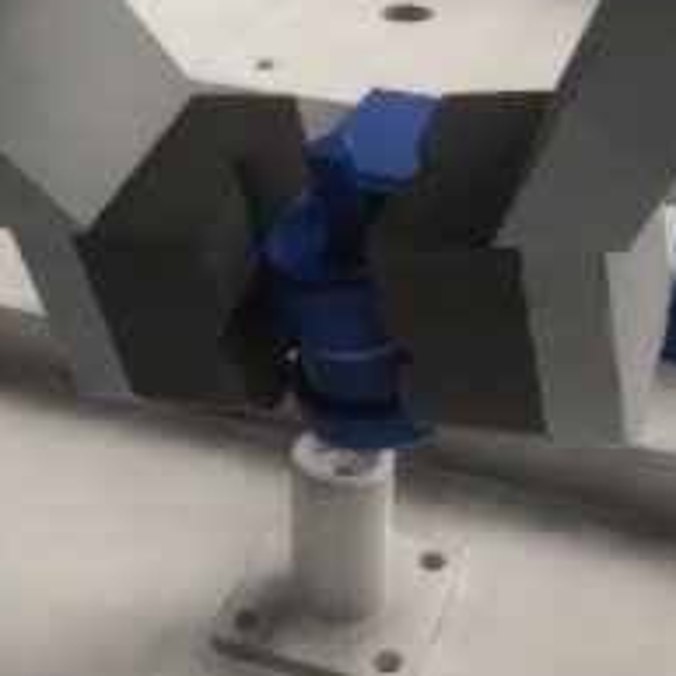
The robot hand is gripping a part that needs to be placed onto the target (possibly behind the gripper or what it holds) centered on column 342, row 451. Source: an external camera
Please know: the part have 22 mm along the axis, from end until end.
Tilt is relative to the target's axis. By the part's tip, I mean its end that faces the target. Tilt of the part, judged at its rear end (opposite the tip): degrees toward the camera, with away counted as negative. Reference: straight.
5°

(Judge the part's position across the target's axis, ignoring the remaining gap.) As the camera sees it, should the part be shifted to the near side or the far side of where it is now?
the far side

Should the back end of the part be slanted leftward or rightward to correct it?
It should be slanted rightward.

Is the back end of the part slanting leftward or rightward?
It slants leftward.

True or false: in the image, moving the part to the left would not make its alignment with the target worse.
True

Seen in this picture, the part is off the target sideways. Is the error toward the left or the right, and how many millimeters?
Toward the right, 3.2 mm
